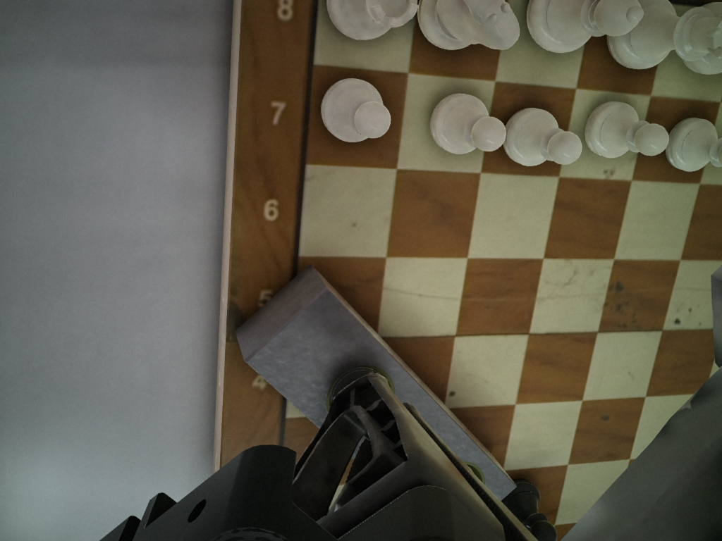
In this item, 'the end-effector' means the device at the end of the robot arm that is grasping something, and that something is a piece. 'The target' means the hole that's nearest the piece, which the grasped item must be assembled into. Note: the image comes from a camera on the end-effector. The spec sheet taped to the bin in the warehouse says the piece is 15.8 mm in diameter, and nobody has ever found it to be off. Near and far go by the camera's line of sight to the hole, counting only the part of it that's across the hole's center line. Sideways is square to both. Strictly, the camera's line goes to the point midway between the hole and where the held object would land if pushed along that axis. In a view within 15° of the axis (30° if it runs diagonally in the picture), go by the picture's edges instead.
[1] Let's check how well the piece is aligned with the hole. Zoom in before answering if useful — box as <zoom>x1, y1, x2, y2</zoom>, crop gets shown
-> <zoom>290, 330, 420, 460</zoom>
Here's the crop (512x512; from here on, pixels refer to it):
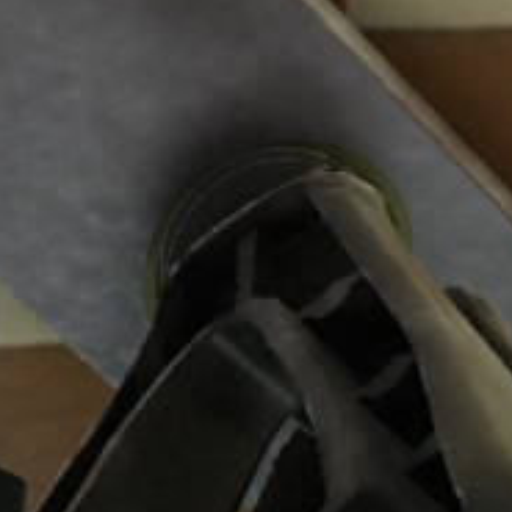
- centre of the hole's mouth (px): (279, 267)
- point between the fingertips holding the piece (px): (350, 300)
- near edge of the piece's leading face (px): (218, 161)
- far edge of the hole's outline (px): (332, 358)
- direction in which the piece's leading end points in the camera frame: [-0.20, -0.18, 0.96]
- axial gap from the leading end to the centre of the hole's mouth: 3 mm
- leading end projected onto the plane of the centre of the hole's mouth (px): (261, 235)
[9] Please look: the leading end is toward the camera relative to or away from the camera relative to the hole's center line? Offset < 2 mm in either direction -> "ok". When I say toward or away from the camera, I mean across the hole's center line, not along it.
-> toward
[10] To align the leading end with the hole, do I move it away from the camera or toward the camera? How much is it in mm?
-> 3 mm away
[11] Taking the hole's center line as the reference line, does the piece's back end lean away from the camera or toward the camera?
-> toward
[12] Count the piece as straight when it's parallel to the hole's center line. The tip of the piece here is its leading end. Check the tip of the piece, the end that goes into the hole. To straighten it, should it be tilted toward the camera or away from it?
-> Toward the camera
